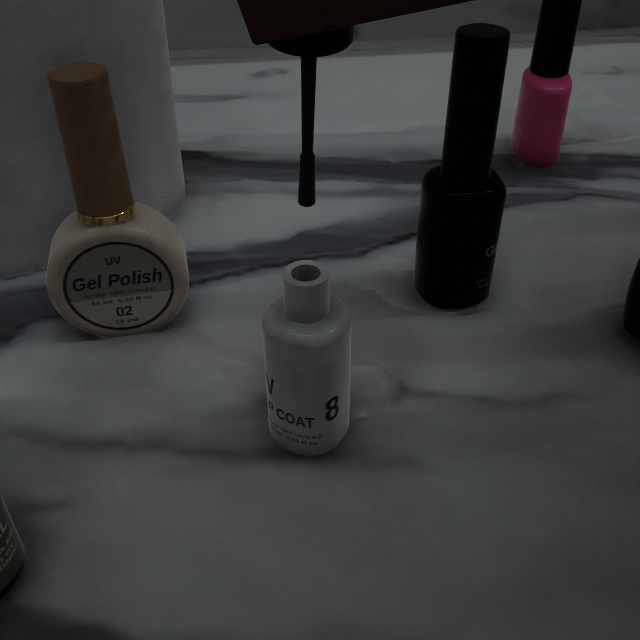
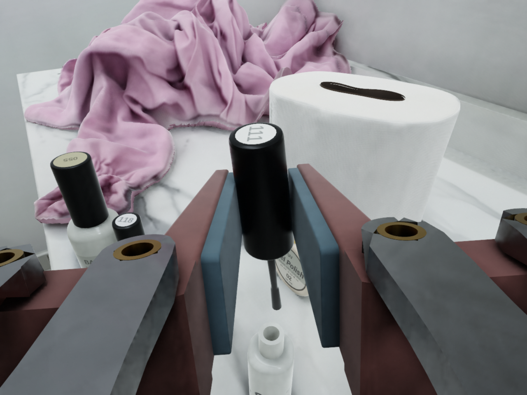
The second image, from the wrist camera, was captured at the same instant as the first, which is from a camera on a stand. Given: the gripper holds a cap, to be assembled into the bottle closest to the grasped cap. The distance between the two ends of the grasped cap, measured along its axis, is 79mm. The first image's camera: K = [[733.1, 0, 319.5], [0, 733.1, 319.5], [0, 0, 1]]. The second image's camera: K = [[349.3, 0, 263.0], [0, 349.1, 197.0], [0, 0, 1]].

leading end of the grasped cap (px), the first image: (306, 201)
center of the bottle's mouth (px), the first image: (305, 272)
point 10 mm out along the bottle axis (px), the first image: (304, 236)
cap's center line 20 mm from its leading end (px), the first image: (307, 121)
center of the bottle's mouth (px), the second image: (271, 333)
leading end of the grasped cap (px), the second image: (276, 305)
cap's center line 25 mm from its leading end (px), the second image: (271, 266)
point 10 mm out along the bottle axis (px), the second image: (271, 318)
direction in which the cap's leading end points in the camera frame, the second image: [0.09, 0.77, 0.63]
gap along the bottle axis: 18 mm
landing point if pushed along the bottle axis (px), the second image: (275, 332)
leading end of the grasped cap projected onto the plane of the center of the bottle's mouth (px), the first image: (308, 268)
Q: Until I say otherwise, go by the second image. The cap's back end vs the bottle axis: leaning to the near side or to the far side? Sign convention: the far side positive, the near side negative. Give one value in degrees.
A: -5
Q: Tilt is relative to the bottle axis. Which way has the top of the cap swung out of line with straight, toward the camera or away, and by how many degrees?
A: Toward the camera, 5°
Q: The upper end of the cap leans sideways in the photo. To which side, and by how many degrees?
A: Left, 5°
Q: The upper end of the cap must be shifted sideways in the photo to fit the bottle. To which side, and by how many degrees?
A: Right, 5°
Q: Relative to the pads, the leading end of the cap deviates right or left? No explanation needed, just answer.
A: right
